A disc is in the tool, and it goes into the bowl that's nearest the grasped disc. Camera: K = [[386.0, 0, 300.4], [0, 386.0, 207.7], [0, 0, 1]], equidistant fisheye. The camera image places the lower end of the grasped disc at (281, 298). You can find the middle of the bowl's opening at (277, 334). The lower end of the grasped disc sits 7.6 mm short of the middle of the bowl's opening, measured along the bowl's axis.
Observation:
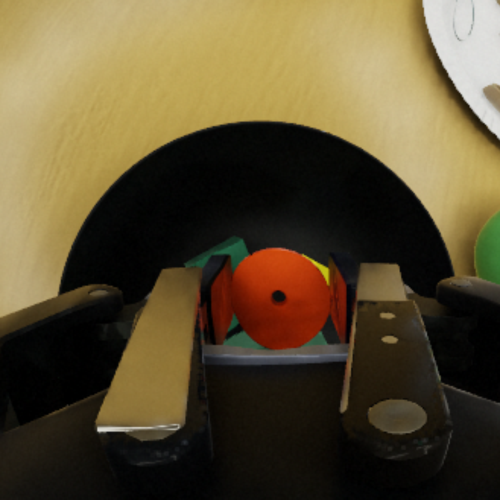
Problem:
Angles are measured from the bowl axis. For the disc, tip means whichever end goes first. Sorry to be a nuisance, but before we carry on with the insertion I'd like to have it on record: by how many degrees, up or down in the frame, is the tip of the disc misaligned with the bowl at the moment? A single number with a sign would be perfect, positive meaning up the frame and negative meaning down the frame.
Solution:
+15°

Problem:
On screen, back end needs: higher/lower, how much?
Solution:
Higher, 15°

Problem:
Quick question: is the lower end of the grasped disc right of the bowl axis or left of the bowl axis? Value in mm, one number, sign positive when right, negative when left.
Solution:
0

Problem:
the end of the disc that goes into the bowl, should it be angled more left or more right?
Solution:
left

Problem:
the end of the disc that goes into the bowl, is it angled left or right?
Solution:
right

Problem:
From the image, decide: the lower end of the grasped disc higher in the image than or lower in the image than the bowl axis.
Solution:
higher

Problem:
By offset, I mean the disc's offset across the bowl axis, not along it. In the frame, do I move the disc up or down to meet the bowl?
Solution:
down
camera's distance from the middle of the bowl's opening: 14.8 cm
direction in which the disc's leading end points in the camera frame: [-0.03, -0.08, 1.00]
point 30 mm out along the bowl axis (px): (299, 348)
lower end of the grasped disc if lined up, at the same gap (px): (282, 337)
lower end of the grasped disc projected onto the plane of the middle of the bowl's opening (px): (276, 297)
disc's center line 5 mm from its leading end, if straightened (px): (284, 299)
